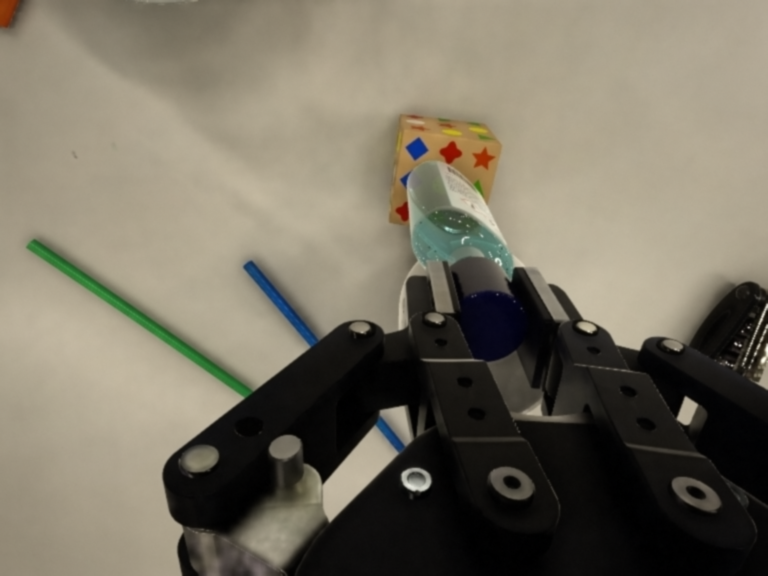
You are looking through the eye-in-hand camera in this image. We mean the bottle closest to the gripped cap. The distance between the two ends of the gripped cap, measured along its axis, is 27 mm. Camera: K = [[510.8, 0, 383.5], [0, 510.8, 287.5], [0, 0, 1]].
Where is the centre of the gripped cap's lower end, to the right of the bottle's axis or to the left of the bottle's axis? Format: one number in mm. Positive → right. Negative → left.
-0.4

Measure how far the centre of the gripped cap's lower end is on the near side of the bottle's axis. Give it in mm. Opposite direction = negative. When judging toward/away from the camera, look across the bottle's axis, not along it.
6.0

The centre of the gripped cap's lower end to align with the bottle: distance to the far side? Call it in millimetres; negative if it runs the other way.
6.0

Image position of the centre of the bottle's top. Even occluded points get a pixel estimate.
(466, 264)

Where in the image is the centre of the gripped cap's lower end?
(473, 288)

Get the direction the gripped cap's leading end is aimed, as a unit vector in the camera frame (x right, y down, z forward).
[0.00, -0.45, 0.89]

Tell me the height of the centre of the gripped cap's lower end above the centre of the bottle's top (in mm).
32.3

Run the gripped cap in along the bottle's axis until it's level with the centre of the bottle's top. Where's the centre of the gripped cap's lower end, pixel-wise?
(461, 251)

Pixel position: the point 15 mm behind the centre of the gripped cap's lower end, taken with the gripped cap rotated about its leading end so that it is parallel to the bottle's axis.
(480, 310)
